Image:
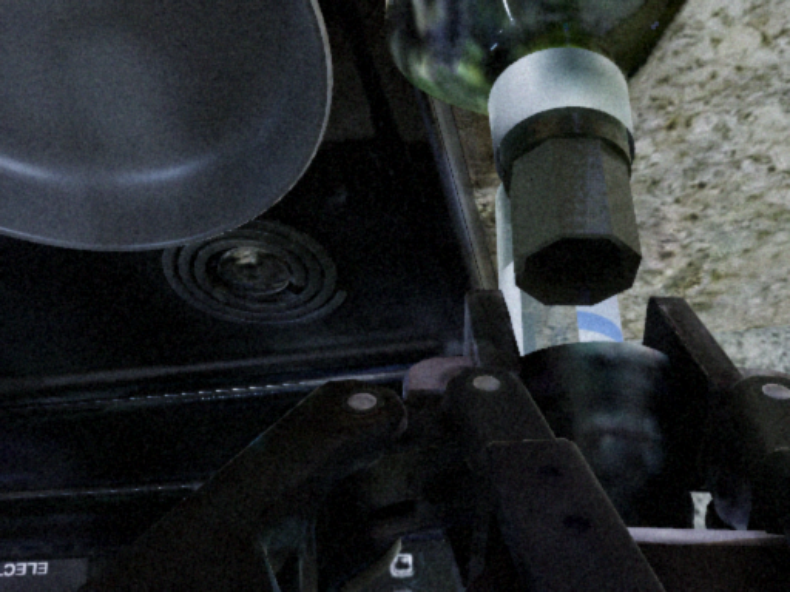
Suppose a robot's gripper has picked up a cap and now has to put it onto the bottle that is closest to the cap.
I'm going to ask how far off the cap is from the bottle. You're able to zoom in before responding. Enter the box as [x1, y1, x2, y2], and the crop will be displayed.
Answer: [350, 182, 760, 592]
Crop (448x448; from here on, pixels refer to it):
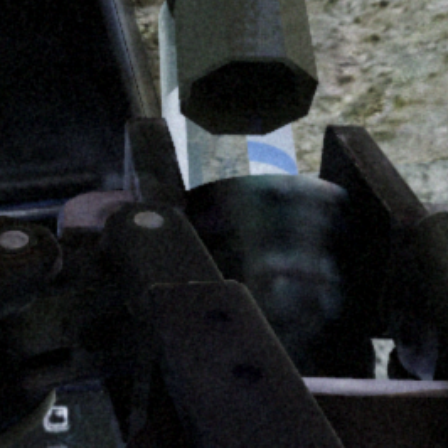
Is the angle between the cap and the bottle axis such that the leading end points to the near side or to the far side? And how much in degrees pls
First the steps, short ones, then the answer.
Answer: If it were straight, the cap would be seen about 60° from end-on
It's seen about 68° from end-on
Its tail end leans 68 - 60 = 8° to the far side, so its leading end points to the near side
So: Near side, 8°
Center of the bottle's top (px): [247, 98]
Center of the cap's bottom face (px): [258, 211]
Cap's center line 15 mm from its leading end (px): [265, 298]
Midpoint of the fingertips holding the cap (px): [241, 167]
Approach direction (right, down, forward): [0.04, -0.81, 0.58]
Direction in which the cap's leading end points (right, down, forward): [0.02, -0.89, 0.46]
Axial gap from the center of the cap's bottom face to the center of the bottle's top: 23.9 mm
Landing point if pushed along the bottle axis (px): [246, 98]
